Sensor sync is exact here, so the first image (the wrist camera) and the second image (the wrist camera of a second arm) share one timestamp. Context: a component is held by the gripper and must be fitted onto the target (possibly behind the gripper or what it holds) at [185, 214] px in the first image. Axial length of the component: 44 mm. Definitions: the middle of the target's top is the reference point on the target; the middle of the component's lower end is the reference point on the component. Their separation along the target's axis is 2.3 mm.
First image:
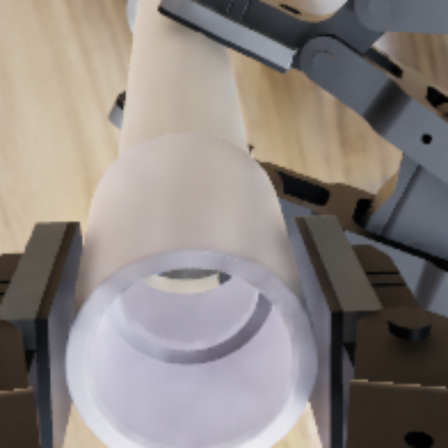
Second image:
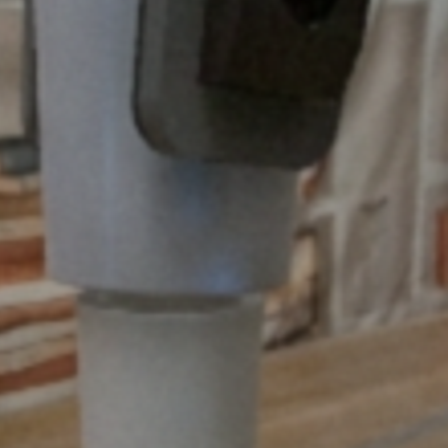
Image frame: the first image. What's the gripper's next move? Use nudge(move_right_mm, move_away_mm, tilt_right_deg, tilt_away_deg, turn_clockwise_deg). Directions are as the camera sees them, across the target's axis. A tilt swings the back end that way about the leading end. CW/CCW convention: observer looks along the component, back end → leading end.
nudge(0.2, -0.1, 0, 2, 0)
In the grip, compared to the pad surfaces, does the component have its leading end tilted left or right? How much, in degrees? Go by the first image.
left, 0.5 deg
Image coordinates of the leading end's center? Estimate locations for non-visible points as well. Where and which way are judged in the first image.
(185, 221)
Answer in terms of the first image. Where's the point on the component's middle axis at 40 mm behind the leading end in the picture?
(190, 349)
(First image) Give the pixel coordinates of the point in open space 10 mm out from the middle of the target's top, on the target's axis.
(186, 241)
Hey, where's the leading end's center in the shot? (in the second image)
(168, 277)
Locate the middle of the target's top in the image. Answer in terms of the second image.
(169, 294)
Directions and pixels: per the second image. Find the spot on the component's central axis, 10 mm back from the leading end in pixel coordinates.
(170, 199)
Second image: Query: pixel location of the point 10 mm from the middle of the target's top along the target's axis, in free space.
(169, 218)
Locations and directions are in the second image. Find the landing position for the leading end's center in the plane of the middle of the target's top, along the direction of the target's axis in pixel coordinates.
(168, 294)
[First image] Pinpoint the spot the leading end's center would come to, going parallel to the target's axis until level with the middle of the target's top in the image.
(184, 215)
